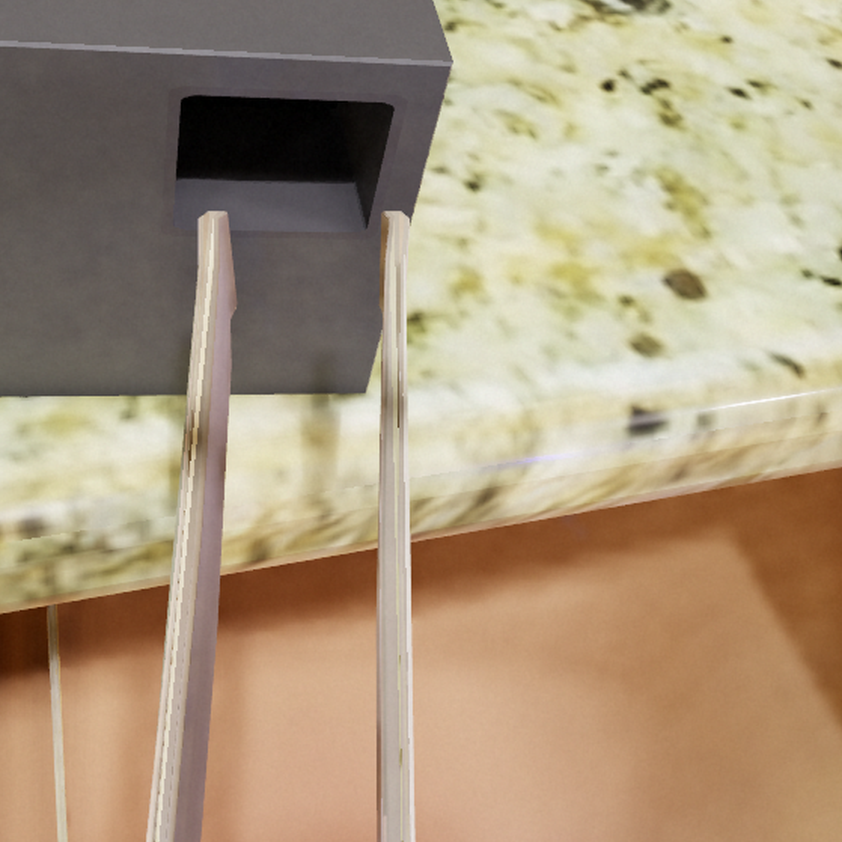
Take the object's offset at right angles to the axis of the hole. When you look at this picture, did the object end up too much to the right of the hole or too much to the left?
right
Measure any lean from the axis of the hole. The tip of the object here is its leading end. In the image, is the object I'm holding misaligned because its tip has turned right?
Yes
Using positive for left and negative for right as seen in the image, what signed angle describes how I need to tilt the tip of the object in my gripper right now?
10°
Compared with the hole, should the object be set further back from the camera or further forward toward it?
Further back
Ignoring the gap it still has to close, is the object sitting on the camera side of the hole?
Yes
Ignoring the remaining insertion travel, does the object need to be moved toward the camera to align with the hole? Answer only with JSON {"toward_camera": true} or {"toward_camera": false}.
{"toward_camera": false}
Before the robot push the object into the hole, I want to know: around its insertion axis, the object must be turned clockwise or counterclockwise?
Clockwise
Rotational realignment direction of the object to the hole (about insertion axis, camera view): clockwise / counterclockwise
clockwise
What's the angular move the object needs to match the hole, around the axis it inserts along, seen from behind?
10 degrees clockwise
